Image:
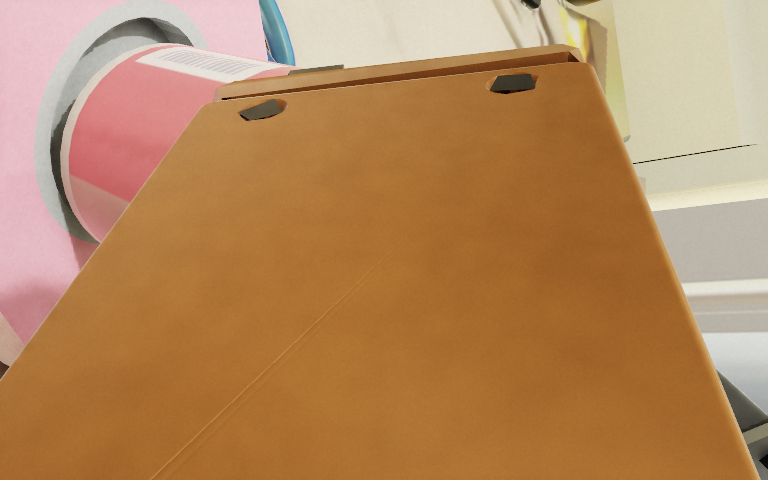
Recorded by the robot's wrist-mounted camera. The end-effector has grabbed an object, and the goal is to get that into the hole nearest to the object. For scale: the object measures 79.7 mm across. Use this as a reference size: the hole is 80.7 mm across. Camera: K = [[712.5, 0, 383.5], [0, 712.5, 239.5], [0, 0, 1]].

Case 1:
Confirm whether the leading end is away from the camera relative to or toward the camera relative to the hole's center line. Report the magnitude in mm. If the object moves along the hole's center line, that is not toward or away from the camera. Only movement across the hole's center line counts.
toward, 0.1 mm

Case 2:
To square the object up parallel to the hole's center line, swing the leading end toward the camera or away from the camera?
toward

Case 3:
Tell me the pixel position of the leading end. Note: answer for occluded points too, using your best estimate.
(168, 154)

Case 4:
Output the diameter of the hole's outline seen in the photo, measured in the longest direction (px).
217 px

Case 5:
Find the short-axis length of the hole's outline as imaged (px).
146 px

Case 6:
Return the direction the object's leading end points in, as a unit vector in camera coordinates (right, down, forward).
[-0.74, -0.28, 0.62]

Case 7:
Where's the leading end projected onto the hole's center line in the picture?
(174, 140)

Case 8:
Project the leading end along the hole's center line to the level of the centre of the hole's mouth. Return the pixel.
(132, 141)
